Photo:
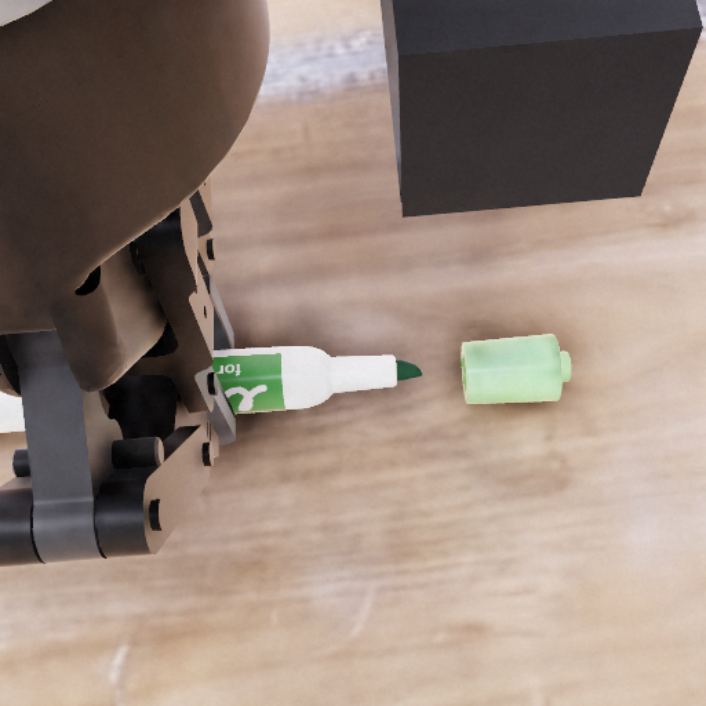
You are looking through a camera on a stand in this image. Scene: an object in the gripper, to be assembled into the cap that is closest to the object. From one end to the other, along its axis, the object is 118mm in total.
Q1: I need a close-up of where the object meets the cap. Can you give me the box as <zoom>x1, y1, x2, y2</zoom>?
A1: <zoom>300, 290, 490, 480</zoom>
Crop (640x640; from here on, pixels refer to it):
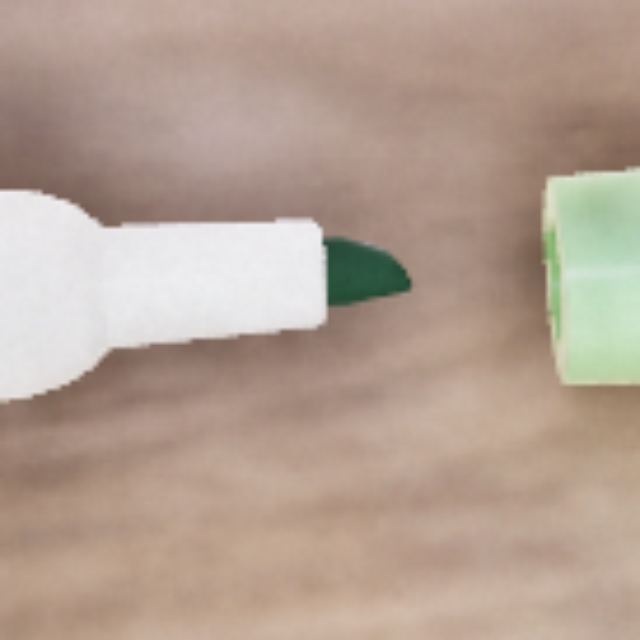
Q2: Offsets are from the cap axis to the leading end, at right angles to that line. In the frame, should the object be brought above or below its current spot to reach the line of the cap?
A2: Below
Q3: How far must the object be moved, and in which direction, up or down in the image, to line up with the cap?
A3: 1.3 mm down
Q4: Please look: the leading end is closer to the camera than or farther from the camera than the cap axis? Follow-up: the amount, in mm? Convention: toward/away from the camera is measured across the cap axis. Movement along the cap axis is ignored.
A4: Can't tell exactly from this view: somewhere between 1.0 mm closer and 16.0 mm farther. A closer look or another angle would help.
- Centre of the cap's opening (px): (555, 281)
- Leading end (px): (410, 274)
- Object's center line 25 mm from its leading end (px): (79, 297)
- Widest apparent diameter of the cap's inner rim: 128 px
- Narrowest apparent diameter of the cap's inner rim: 11 px
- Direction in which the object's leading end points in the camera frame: [1.00, -0.07, -0.01]
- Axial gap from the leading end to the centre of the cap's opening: 10.7 mm
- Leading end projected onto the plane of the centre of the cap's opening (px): (553, 265)
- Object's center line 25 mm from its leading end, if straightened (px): (79, 296)
